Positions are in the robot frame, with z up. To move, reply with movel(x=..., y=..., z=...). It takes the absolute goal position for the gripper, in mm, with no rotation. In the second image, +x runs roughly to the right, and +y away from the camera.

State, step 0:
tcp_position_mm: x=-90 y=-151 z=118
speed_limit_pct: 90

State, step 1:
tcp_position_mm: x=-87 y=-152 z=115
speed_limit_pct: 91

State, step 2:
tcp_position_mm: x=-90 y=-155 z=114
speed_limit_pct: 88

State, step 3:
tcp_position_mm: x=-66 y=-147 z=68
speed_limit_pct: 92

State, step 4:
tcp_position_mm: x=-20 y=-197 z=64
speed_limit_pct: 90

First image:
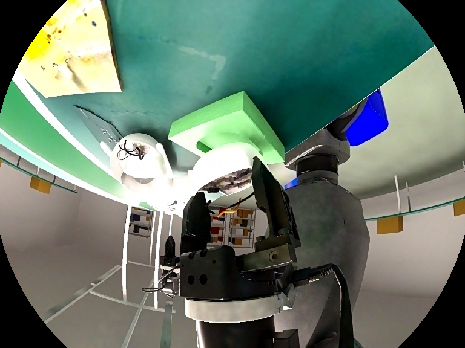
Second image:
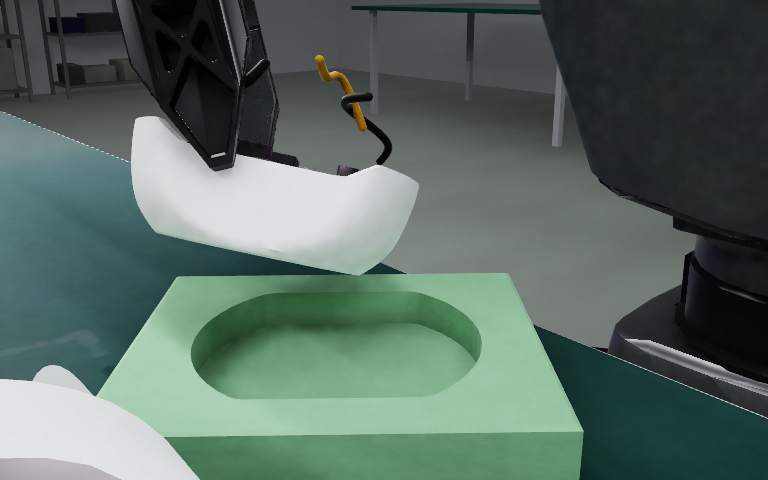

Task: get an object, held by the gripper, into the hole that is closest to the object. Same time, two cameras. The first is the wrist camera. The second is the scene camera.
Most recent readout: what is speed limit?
90%
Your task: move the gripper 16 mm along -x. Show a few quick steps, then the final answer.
Now at x=-20 y=-197 z=64
Move by x=-16 y=0 z=0
x: -20 - 16 = -36
y: -197 + 0 = -197
z: 64 + 0 = 64
Final answer: movel(x=-36, y=-197, z=64)
